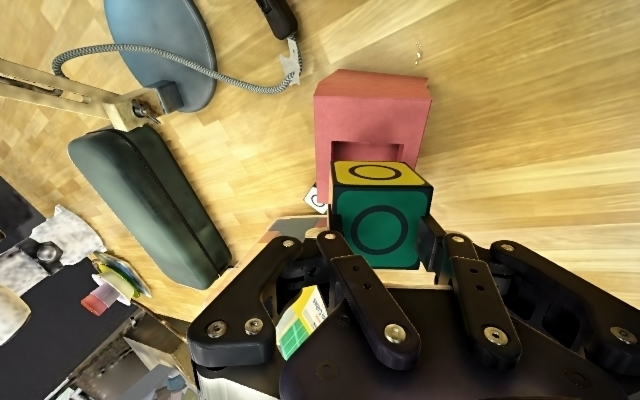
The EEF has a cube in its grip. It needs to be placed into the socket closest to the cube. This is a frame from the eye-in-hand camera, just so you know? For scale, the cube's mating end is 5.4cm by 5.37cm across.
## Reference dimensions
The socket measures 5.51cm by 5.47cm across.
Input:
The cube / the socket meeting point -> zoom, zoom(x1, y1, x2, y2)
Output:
zoom(270, 80, 480, 290)
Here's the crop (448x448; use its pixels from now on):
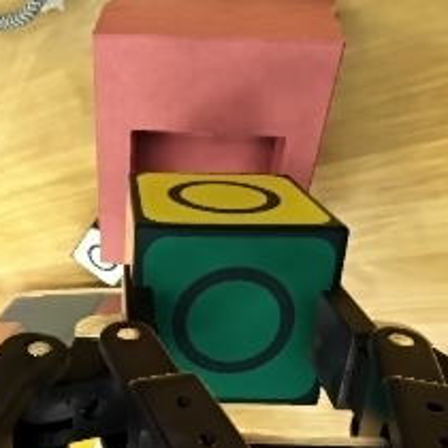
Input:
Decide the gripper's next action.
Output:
Swing the cube's rear end 8° left and 18° away from the camera, pivoting on its leading end. Move the cube 0.8 mm left and 1.2 mm towards the camera. Then slide it straight in.
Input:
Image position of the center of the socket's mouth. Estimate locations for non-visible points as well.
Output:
[201, 196]
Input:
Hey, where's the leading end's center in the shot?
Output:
[202, 247]
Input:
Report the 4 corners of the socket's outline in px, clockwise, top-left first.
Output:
[130, 129], [287, 136], [263, 255], [129, 246]
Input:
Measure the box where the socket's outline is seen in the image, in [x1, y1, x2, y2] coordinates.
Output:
[129, 129, 287, 255]
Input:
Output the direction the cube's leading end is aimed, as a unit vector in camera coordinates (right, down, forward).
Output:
[0.01, -0.37, 0.93]
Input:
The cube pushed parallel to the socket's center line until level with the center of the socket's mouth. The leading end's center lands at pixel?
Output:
[203, 199]
